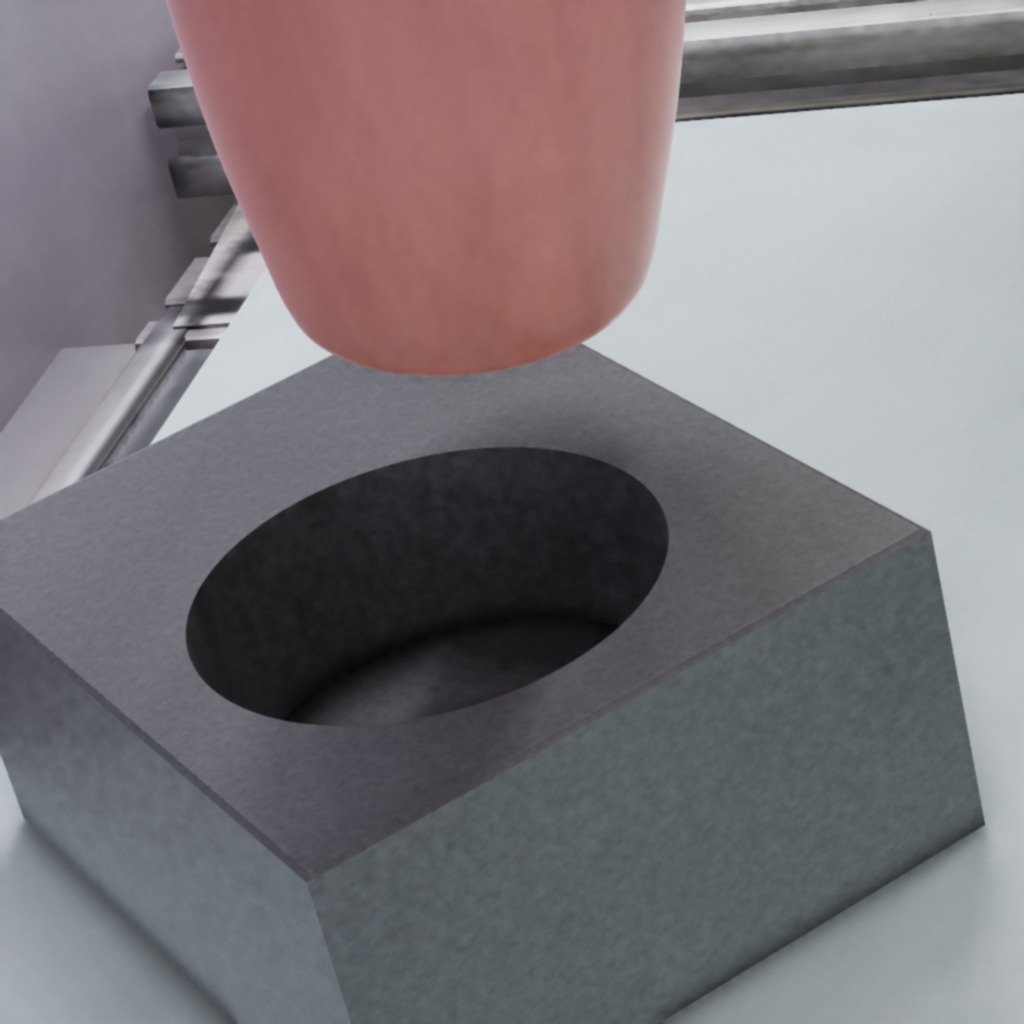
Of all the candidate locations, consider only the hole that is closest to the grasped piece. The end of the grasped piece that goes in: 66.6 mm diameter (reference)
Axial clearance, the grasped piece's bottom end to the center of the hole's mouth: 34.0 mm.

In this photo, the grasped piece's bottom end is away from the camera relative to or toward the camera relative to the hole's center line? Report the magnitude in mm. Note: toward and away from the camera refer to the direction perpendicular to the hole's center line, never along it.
22.9 mm away
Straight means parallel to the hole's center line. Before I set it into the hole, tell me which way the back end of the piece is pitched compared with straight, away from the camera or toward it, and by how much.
Toward the camera by 7.6°
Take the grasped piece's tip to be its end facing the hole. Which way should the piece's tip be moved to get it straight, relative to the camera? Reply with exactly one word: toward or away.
toward
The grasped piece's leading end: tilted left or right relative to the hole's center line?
left
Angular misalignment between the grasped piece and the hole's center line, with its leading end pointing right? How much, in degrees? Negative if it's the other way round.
-5.3
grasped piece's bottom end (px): (468, 276)
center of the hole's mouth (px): (425, 578)
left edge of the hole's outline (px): (186, 642)
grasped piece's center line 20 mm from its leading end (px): (452, 160)
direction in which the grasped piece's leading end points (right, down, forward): [0.10, 0.79, 0.61]
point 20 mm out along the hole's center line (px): (393, 462)
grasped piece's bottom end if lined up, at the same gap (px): (370, 377)
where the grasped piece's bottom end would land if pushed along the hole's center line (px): (518, 473)
